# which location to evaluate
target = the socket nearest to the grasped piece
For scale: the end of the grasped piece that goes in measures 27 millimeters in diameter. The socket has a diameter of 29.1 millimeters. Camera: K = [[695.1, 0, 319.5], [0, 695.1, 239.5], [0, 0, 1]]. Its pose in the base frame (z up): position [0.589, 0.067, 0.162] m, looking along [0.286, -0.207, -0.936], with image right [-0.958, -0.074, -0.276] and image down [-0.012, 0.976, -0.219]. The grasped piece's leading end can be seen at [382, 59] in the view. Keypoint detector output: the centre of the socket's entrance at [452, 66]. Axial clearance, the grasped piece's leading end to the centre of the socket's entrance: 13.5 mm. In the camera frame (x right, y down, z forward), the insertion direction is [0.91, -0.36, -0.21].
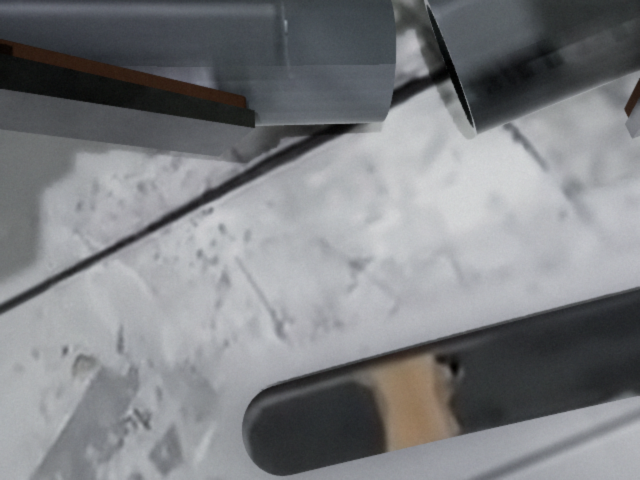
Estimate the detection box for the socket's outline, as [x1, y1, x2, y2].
[428, 3, 475, 126]
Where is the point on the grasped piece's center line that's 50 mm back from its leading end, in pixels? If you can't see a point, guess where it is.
[144, 56]
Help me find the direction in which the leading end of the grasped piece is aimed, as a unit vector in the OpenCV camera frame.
[0.99, -0.02, 0.12]
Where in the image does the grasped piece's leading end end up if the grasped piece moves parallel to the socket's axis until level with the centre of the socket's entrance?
[441, 32]
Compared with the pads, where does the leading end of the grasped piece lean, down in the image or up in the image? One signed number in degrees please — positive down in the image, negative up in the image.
0
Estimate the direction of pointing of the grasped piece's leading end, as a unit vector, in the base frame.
[-0.92, -0.12, -0.38]
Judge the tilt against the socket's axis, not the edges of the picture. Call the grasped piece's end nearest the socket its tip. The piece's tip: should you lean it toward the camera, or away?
toward
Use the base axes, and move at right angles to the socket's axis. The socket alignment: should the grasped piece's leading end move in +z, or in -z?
-z
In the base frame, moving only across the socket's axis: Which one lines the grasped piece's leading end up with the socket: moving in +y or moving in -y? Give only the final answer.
+y
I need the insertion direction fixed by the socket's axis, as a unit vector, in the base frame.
[-0.93, -0.37, 0.02]
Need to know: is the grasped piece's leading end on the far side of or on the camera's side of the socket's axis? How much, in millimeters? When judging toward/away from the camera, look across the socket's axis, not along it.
Hard to tell from this view: somewhere between 13 mm to the camera's side and 3 mm to the far side. A closer look or another angle would help.
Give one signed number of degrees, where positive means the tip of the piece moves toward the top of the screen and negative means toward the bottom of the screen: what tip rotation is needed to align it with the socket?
23
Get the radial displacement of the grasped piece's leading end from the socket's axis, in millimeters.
11 mm
